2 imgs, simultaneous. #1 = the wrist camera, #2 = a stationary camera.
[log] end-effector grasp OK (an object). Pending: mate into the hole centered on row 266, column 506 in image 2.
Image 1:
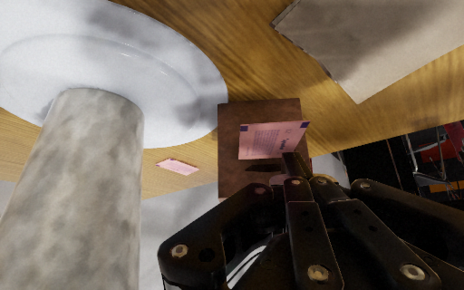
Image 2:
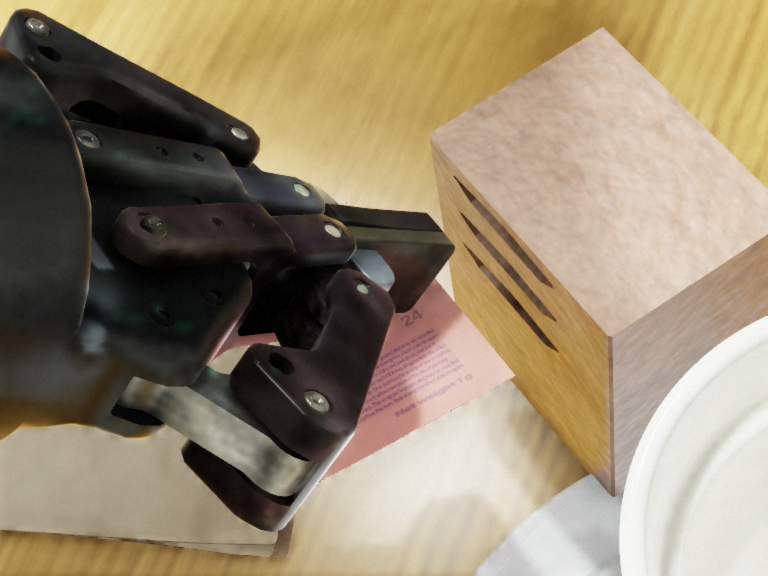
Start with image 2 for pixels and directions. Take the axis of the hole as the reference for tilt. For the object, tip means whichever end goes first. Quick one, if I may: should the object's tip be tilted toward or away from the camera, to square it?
Toward
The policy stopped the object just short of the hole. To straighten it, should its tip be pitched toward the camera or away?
Its tip should be pitched toward the camera.
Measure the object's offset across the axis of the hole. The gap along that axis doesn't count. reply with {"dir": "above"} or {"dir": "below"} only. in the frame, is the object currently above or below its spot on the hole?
{"dir": "below"}
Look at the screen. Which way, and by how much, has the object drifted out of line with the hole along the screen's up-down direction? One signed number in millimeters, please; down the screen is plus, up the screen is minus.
+6.2 mm
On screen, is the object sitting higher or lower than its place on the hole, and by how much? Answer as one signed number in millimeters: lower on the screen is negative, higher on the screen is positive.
-6.2 mm
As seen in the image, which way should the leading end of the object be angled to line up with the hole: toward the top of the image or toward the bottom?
top
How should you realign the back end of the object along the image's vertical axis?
Tilt it down
